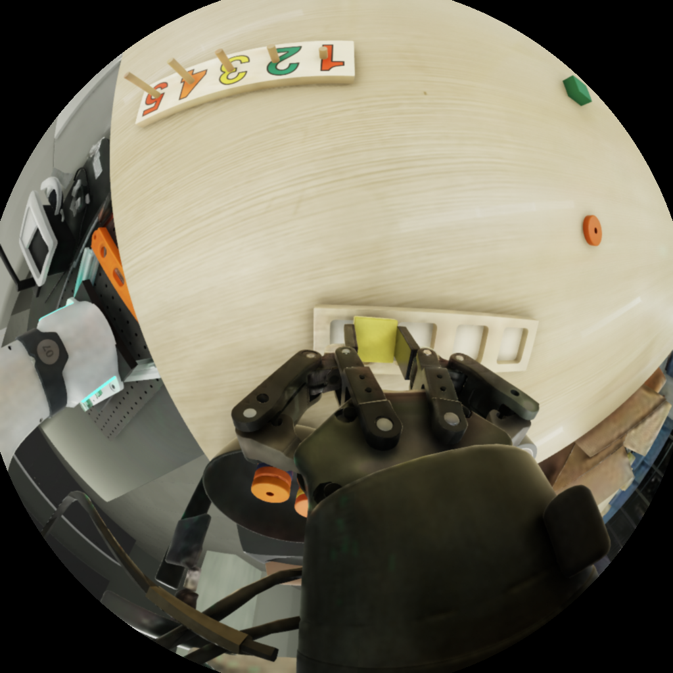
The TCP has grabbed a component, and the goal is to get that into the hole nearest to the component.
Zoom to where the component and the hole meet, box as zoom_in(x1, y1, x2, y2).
zoom_in(300, 270, 440, 410)
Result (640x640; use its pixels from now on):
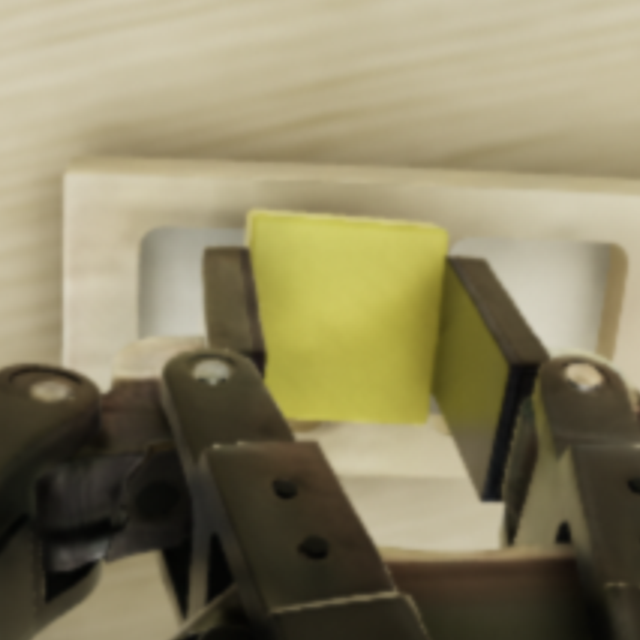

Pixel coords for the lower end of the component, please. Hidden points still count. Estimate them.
[332, 311]

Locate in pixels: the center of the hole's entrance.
[236, 333]

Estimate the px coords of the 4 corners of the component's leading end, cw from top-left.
[246, 207], [433, 222], [412, 409], [230, 399]

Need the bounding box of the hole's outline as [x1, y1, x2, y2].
[133, 225, 344, 433]

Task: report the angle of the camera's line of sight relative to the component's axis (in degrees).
14

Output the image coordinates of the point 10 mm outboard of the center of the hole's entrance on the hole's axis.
[239, 355]

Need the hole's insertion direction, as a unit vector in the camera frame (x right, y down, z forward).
[0.00, -0.32, 0.95]

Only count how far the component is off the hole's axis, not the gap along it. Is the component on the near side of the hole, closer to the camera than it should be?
Yes

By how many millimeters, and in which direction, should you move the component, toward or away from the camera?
1.7 mm away from the camera

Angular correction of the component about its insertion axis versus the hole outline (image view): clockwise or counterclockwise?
counterclockwise

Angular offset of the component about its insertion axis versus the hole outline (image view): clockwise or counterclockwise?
clockwise

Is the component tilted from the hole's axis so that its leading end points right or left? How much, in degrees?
4 degrees left

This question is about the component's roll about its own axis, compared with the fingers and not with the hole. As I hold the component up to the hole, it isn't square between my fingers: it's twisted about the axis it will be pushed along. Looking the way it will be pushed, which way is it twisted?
Clockwise

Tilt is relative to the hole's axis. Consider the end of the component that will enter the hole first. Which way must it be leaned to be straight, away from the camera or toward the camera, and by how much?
Toward the camera, 8°

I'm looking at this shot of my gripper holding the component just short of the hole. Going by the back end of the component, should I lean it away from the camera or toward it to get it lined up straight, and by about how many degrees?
Away from the camera, 8°

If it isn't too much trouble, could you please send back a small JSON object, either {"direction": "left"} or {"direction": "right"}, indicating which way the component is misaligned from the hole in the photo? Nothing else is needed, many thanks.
{"direction": "right"}

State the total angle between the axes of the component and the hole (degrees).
9
